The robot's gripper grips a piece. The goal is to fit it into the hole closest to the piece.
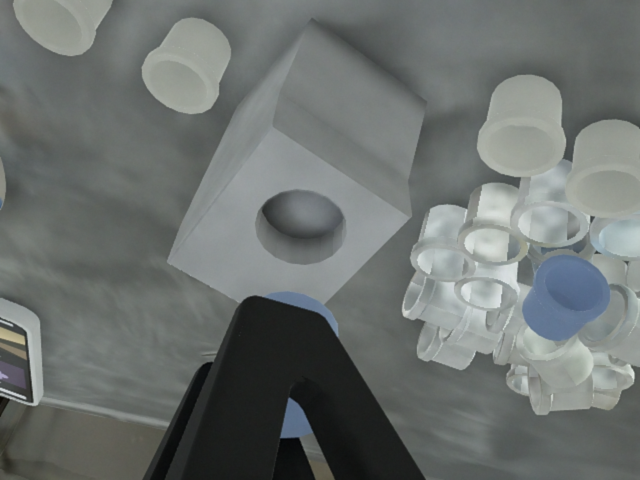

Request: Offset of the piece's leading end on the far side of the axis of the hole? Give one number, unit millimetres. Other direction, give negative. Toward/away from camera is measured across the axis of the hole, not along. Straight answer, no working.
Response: -3.6
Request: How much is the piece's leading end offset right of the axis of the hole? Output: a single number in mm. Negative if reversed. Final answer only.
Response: 0.6
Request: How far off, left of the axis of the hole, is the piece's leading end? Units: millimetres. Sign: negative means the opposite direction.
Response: -0.6
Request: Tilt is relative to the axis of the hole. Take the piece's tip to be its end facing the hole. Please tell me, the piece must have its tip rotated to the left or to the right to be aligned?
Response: To the left.
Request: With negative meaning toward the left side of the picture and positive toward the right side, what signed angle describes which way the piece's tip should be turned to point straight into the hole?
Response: -6°
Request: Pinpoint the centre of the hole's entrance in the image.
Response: (300, 228)
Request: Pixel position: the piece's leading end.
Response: (292, 326)
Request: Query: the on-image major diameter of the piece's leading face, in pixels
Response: 94
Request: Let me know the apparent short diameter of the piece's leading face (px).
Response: 68
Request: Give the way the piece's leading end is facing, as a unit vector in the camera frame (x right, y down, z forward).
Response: [0.15, -0.57, 0.81]
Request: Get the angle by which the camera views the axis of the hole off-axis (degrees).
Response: 35
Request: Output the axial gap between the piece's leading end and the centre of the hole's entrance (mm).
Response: 35.4
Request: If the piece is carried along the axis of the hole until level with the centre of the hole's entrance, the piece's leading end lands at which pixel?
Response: (304, 215)
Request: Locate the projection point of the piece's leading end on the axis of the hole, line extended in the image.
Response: (287, 339)
